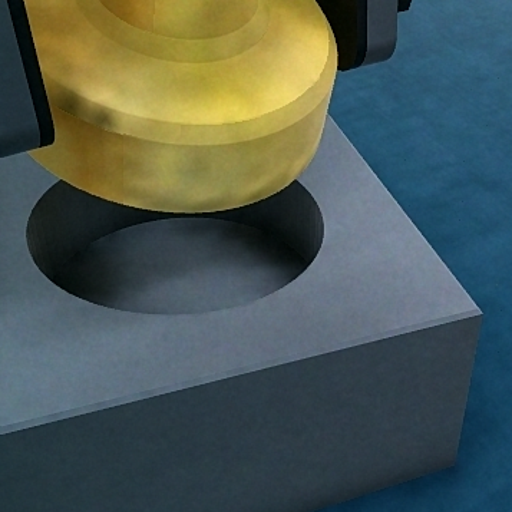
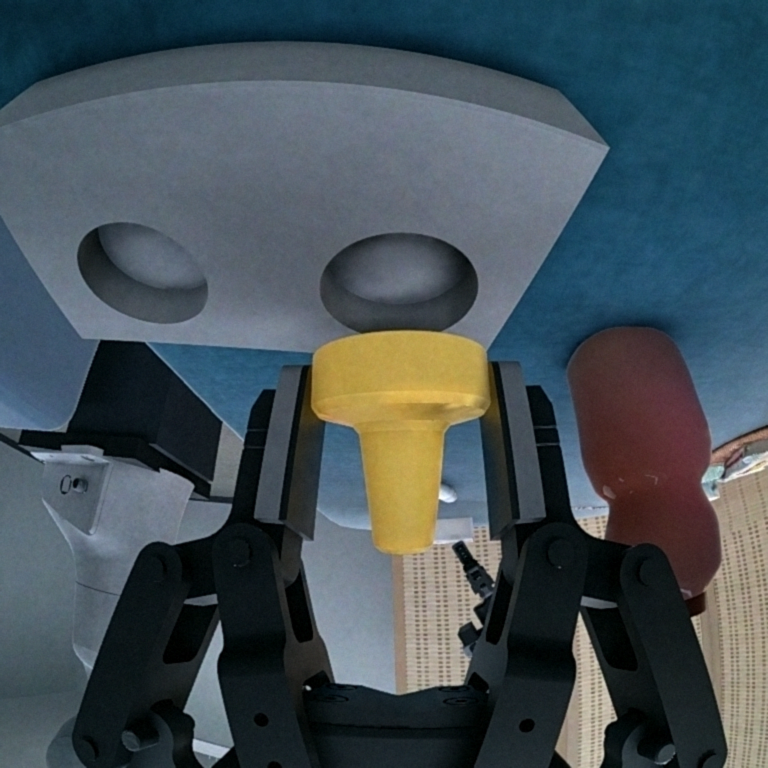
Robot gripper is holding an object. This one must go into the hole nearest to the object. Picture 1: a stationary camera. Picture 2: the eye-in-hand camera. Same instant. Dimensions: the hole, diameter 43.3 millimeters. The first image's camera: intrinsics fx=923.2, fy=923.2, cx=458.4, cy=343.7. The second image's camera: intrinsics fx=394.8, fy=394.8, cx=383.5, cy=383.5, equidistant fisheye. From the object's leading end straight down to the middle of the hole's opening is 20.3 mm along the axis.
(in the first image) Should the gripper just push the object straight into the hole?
Not yet. Tilt the object's tail end 7 deg to the left and 16 deg further from the camera, pivoting on its leading end. Then push it straight in.
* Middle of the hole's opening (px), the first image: (181, 221)
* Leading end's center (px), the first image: (169, 99)
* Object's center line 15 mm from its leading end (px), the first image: (175, 10)
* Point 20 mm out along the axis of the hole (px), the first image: (169, 100)
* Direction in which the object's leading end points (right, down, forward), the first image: [-0.30, 0.53, 0.79]
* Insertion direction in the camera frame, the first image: [-0.12, 0.74, 0.67]
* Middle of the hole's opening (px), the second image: (399, 293)
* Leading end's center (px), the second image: (400, 357)
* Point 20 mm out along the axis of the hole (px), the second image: (400, 356)
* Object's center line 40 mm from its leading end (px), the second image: (402, 526)
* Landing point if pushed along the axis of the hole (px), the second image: (399, 294)
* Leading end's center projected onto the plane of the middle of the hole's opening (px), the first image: (180, 222)
